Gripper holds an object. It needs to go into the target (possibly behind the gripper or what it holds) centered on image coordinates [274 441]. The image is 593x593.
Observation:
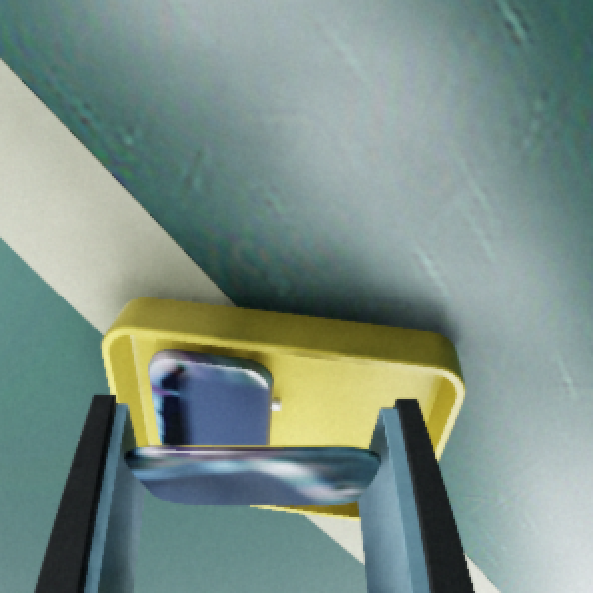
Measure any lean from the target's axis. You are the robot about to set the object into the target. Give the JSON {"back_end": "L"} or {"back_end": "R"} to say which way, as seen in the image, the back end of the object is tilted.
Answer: {"back_end": "R"}

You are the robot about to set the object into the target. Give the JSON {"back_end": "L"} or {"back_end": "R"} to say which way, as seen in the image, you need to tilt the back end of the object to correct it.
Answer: {"back_end": "L"}

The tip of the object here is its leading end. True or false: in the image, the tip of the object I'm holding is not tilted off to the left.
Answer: False

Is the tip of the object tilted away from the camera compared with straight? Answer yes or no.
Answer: no

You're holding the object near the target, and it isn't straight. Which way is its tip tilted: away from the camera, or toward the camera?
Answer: toward

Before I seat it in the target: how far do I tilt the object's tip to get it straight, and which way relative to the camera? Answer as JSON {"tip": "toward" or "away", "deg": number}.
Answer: {"tip": "away", "deg": 19}

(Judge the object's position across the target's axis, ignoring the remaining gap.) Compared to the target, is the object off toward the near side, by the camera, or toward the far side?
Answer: Toward the near side, 32.5 mm.
